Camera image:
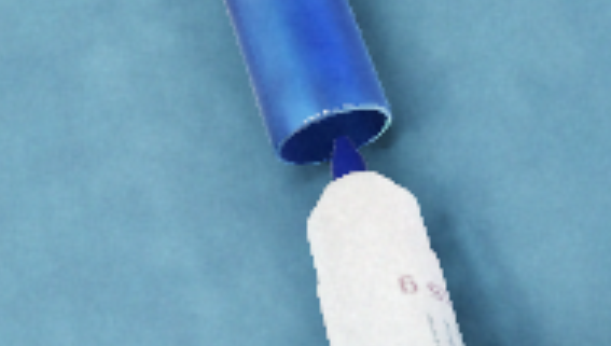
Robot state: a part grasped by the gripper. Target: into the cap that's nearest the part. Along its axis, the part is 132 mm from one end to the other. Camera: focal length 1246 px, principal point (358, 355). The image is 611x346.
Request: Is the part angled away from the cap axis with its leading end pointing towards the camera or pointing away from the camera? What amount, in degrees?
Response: 18.4° away
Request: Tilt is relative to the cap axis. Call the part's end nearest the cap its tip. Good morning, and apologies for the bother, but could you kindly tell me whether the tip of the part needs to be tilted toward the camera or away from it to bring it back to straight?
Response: Toward
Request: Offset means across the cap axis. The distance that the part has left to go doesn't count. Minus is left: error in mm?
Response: 0.7 mm
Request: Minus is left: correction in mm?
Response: -0.7 mm
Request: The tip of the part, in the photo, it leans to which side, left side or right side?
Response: right
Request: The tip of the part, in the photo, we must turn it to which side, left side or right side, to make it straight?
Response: left
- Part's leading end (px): (341, 141)
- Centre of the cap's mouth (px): (333, 137)
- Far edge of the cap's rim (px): (340, 155)
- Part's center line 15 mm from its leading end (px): (368, 241)
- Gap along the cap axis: 0.9 mm
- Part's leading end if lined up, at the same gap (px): (336, 143)
